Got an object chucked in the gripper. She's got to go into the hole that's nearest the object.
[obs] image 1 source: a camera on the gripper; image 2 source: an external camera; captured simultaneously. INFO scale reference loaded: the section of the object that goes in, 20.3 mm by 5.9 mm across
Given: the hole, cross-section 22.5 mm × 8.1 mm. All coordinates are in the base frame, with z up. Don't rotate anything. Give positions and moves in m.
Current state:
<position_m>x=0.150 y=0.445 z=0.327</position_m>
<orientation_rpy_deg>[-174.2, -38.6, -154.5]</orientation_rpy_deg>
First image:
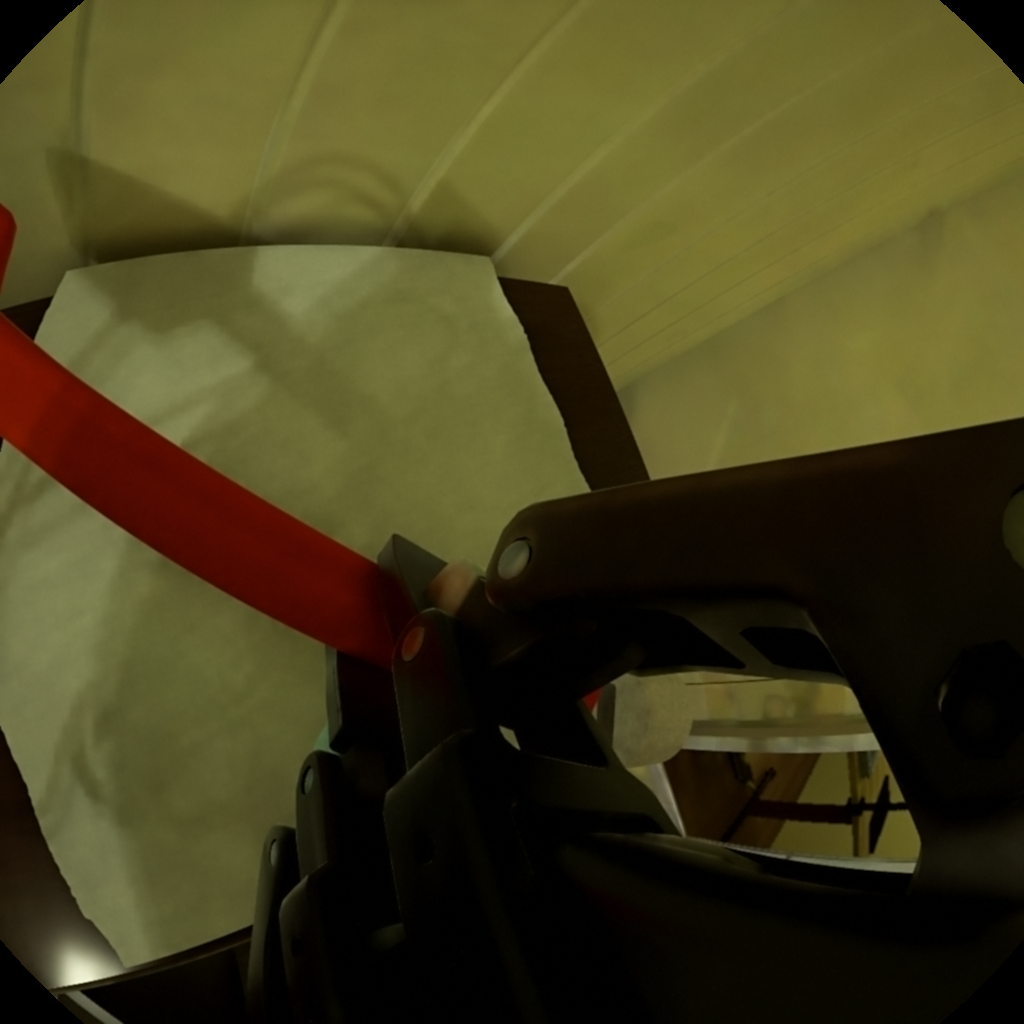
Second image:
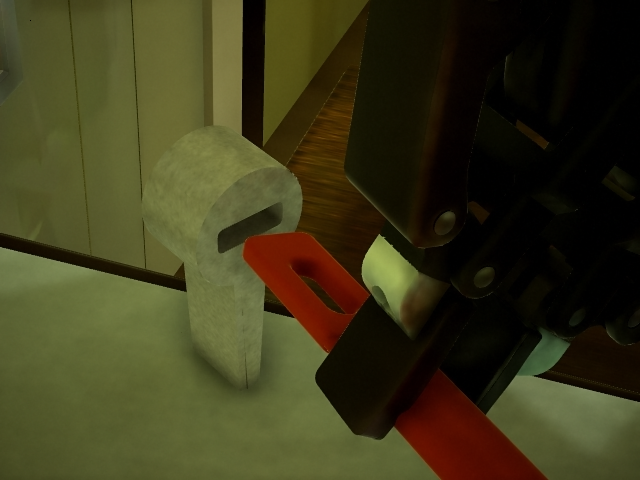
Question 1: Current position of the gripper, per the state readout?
x=0.150 y=0.445 z=0.327

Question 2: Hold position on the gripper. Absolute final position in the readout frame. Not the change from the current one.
x=0.150 y=0.445 z=0.327
